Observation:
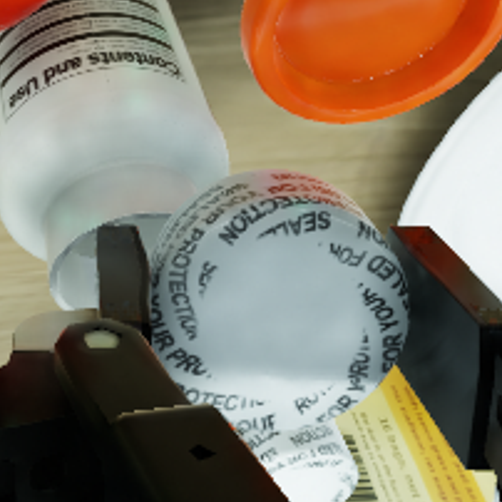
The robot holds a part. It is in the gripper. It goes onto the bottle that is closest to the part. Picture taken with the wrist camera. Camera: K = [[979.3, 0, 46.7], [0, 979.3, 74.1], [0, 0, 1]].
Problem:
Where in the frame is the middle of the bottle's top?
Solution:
(136, 272)
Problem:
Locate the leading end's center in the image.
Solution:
(264, 272)
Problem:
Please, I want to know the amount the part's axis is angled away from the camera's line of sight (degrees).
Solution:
28 degrees
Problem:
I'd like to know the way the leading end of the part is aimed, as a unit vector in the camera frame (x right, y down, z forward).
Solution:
[0.04, -0.27, 0.96]
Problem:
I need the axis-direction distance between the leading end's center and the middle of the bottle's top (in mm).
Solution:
8.8 mm
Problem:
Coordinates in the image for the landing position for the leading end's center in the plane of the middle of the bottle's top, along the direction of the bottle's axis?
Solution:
(248, 232)
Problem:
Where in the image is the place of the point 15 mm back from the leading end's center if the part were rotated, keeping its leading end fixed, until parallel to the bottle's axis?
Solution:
(293, 348)
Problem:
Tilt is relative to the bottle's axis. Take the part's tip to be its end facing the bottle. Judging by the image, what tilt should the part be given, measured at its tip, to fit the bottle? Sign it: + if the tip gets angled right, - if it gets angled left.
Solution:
-2°
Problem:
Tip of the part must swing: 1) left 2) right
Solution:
1
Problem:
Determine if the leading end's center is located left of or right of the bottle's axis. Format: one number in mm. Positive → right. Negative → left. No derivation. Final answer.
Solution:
21.0
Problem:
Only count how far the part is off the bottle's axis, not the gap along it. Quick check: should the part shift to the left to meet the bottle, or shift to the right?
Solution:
It should shift to the left.
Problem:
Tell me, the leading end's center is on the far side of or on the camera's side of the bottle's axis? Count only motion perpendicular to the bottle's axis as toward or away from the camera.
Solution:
camera's side
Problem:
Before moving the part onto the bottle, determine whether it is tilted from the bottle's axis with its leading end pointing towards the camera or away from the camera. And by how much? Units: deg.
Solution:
away, 27 degrees
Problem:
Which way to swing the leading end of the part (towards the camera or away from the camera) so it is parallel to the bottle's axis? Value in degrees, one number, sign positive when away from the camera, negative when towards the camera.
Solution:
-27
